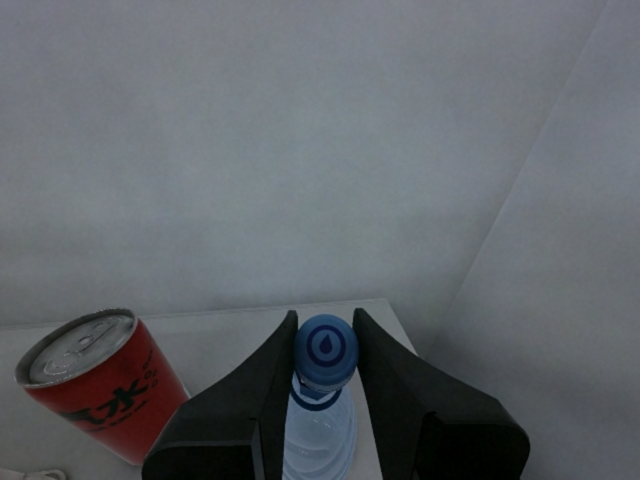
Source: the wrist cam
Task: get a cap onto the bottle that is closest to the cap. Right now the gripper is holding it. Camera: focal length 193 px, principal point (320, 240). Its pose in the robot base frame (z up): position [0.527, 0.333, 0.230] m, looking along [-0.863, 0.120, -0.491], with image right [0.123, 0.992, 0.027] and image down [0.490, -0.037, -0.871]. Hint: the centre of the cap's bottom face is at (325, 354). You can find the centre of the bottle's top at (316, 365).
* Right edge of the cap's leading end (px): (356, 356)
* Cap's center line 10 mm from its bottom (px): (325, 347)
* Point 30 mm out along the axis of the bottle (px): (317, 331)
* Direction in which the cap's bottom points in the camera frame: [-0.01, 0.73, 0.68]
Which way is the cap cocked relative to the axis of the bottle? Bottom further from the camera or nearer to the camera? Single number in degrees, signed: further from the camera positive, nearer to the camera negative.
13.4
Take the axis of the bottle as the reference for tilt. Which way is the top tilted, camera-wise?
Toward the camera.
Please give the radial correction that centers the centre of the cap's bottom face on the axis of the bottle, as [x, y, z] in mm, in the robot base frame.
[-3.7, -4.1, 0.0]
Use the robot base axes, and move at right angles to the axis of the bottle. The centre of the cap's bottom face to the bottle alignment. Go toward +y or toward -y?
-y
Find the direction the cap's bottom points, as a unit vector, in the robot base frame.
[-0.23, 0.04, -0.97]
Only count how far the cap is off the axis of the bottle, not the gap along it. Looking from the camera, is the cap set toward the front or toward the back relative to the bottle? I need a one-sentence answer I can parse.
It is set toward the front.
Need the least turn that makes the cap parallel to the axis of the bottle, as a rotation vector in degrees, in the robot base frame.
[-2, -13, 0]
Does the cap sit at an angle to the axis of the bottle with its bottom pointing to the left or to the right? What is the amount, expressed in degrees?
Right, 0.2°
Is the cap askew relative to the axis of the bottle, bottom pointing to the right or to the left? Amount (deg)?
Right, 0.2°
